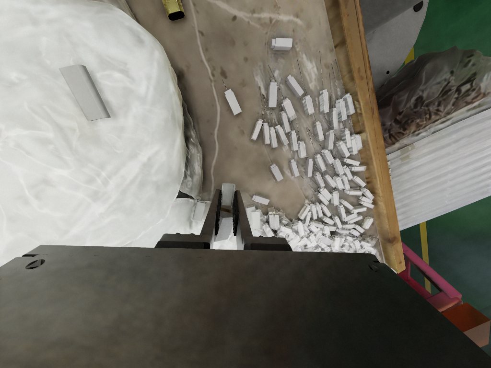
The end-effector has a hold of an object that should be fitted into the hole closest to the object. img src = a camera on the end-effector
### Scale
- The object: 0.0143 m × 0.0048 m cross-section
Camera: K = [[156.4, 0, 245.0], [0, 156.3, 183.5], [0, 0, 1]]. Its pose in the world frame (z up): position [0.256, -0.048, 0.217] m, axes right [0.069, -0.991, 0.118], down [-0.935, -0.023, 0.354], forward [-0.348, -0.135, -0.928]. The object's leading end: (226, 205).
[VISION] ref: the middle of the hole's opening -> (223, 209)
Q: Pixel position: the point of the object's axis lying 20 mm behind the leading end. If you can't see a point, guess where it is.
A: (227, 192)
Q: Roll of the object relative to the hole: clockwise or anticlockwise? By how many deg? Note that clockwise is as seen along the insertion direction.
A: Unclear from this view: somewhere between 17° clockwise and 23° anticlockwise. A closer look or another angle would help.
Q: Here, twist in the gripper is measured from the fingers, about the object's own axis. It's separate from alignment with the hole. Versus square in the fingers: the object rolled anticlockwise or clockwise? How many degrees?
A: Can't tell exactly from this view: somewhere between 14° clockwise and 25° anticlockwise. I'd look again from closer, or from another side.
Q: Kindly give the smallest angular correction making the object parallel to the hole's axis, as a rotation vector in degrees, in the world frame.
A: [4, 15, -12]
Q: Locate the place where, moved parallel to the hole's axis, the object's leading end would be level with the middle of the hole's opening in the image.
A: (225, 209)
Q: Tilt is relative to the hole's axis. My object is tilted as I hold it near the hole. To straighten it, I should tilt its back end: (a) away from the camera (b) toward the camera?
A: a
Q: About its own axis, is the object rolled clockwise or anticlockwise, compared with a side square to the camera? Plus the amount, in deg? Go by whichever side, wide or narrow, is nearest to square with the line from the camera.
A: Can't tell exactly from this view: somewhere between 20° clockwise and 19° anticlockwise. I'd look again from closer, or from another side.
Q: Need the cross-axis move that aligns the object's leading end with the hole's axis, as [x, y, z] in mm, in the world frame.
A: [0.7, 2.6, 2.4]
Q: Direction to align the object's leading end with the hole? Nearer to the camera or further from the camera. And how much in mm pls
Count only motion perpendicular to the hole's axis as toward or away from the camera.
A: Unclear from this view: probably between 8.0 mm nearer and 2.0 mm further. I'd look again from closer, or from another side.
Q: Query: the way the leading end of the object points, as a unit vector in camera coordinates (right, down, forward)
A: [-0.15, 0.81, 0.57]
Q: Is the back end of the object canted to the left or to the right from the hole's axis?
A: Left
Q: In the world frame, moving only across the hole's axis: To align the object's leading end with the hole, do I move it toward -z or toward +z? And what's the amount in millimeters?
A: Unclear from this view: probably between 0.0 mm and 11.0 mm +z. I'd look again from closer, or from another side.
